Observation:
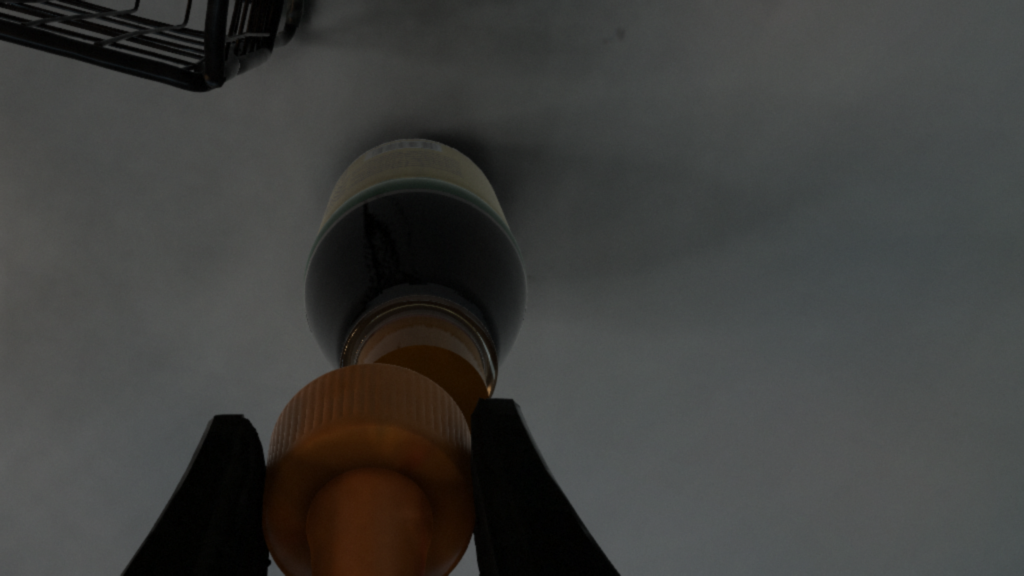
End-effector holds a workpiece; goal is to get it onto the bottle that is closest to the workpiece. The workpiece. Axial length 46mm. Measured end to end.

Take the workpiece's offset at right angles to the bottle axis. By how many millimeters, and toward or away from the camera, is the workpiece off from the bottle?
3 mm toward the camera.

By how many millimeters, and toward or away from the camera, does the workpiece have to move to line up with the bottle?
3 mm away from the camera.

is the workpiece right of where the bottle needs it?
no

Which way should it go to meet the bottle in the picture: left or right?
Right
